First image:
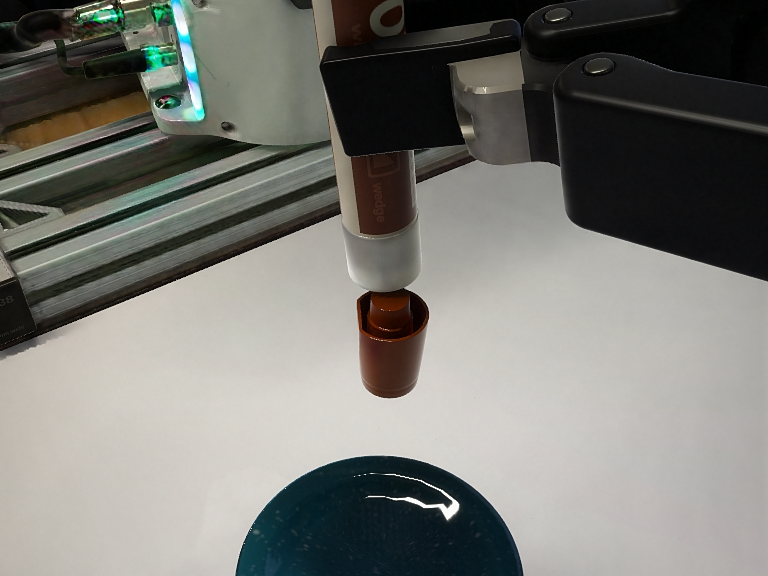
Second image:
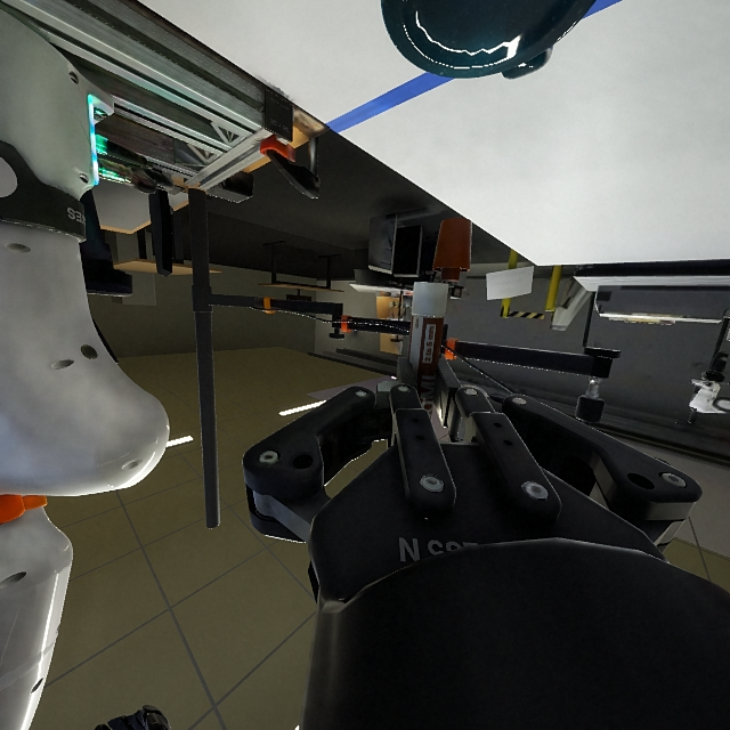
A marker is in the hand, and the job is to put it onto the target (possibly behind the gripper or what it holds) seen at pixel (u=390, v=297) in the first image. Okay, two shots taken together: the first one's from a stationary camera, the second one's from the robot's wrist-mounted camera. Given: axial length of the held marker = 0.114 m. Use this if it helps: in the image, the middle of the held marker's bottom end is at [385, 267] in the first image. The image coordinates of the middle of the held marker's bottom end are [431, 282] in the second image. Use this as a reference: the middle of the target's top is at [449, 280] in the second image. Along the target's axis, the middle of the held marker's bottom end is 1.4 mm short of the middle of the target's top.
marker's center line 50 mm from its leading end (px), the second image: [421, 373]
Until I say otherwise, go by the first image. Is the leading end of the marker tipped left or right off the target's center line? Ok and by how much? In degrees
right, 5°
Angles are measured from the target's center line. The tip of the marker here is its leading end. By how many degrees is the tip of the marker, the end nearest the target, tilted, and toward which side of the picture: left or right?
5° to the right
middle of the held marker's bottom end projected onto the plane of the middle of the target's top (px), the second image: [431, 279]
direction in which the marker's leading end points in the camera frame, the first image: [0.08, 0.73, 0.68]
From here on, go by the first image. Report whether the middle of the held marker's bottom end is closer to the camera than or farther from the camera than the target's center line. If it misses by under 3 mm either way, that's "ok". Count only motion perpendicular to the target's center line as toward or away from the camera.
farther
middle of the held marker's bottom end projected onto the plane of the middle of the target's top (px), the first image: [385, 271]
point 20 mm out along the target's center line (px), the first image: [390, 231]
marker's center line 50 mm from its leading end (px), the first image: [366, 84]
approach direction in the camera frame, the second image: [0.06, -0.98, -0.20]
